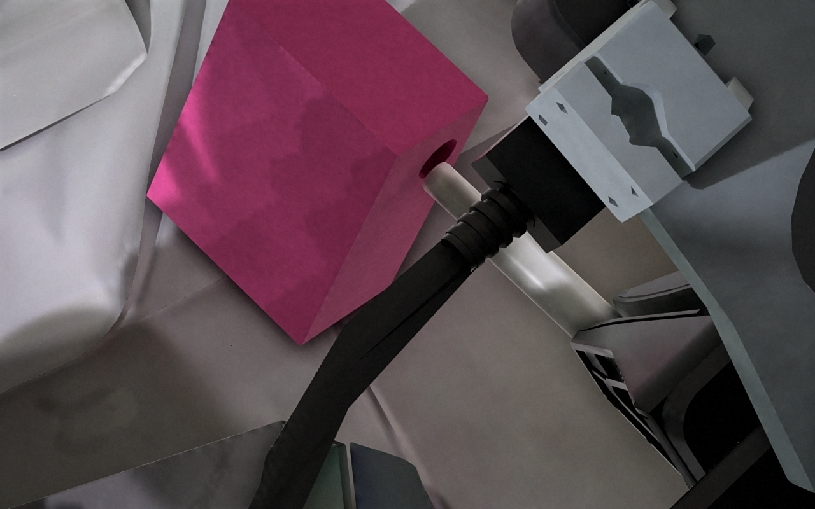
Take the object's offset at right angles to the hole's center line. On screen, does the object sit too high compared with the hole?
No
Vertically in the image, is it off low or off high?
Low
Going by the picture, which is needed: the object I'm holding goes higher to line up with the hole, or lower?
higher
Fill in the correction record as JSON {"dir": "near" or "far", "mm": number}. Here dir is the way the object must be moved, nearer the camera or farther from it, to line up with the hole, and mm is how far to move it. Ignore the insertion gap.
{"dir": "far", "mm": 4}
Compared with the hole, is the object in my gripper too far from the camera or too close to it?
It's too close to the camera.
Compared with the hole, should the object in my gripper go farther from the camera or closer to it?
It should go farther from the camera.
